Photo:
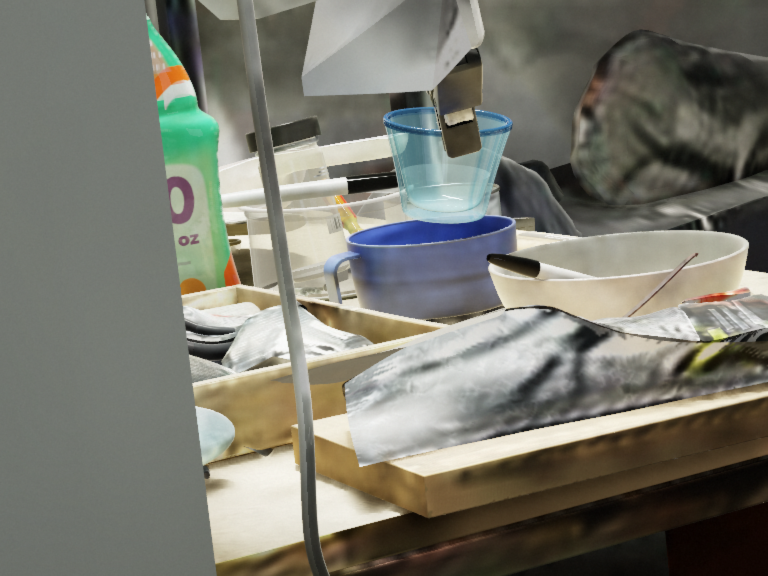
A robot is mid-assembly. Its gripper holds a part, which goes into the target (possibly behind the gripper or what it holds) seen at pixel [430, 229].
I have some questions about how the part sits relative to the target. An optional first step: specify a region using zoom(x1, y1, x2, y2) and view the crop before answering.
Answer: zoom(290, 30, 630, 370)
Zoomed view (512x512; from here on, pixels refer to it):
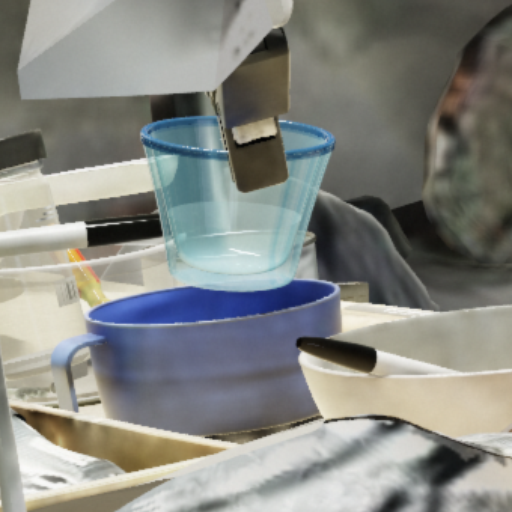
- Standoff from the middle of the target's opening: 6.8 mm
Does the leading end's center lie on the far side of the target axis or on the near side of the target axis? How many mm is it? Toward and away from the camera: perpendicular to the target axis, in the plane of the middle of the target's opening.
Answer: Unclear from this view: somewhere between 8.0 mm to the far side and 25.0 mm to the far side. I'd look again from closer, or from another side.
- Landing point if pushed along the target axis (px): [233, 294]
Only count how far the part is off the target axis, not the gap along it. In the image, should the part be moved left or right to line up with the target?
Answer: Left
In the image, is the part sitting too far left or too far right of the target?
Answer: Right
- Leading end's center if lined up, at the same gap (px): [210, 285]
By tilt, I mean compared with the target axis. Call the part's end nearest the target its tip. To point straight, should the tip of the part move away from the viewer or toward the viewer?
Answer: toward
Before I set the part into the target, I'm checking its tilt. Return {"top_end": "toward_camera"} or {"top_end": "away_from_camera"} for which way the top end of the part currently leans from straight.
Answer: {"top_end": "toward_camera"}
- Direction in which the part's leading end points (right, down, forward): [-0.03, 0.97, 0.25]
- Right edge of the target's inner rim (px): [336, 287]
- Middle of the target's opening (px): [211, 301]
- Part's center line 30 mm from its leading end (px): [234, 208]
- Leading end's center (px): [231, 278]
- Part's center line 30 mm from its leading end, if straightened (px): [224, 207]
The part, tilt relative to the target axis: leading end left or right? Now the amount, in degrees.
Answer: Left, 8°
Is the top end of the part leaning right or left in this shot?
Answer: Right.
